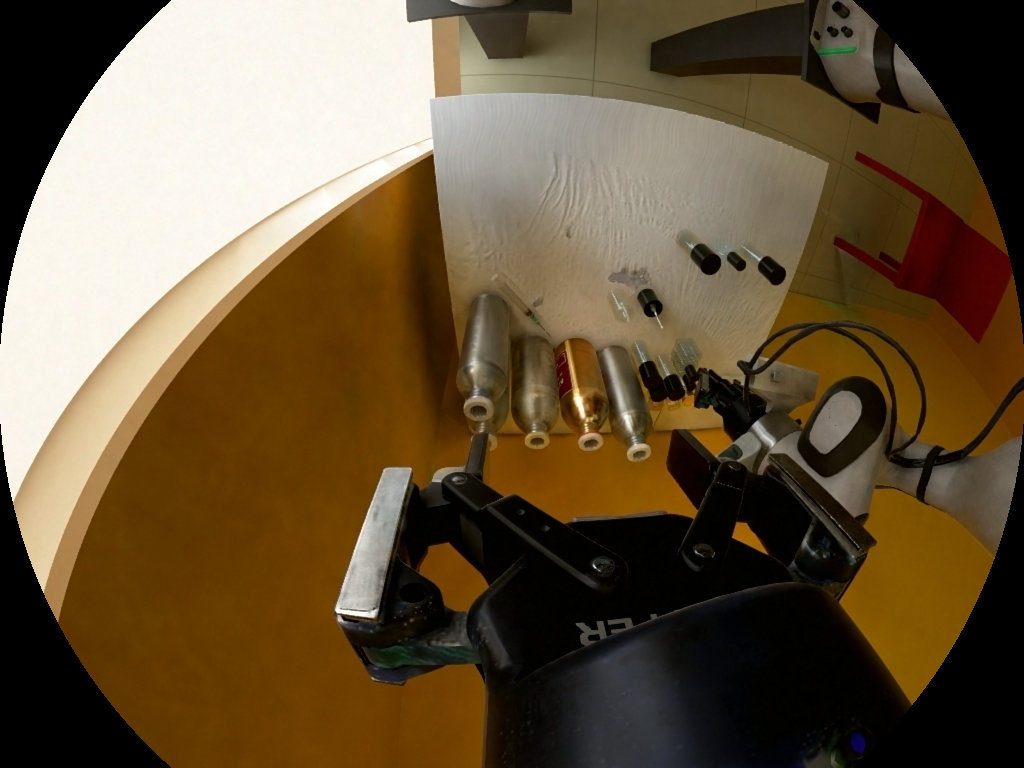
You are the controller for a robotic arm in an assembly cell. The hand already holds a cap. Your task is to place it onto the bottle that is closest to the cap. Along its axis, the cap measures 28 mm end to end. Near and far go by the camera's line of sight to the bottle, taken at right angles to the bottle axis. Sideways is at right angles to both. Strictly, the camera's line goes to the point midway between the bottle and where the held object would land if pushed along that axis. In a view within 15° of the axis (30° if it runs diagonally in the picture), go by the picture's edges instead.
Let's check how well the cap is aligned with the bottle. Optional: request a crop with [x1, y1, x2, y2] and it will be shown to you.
[640, 320, 740, 420]
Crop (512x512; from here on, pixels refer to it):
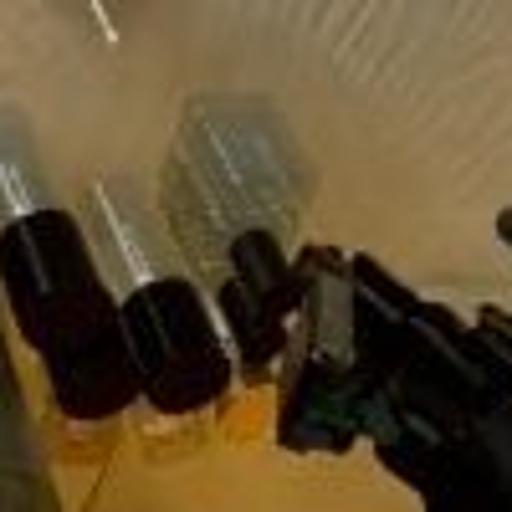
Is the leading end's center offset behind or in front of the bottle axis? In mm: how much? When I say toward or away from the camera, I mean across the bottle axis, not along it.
Can't tell exactly from this view: somewhere between 3.0 mm in front and 9.0 mm behind. I'd look again from closer, or from another side.
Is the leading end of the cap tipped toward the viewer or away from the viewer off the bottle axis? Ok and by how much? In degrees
Can't tell exactly from this view: probably between 17° toward and 12° away. A closer look or another angle would help.
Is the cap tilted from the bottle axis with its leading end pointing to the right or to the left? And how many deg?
Can't tell exactly from this view: probably between 17° left and 11° right. I'd look again from closer, or from another side.
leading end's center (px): (317, 262)
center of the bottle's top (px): (284, 222)
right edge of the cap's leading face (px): (342, 251)
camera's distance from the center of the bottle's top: 63.6 cm
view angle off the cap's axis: 57°
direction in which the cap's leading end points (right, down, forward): [0.03, -0.81, 0.59]
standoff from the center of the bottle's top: 18.4 mm
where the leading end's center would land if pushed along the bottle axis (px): (297, 225)
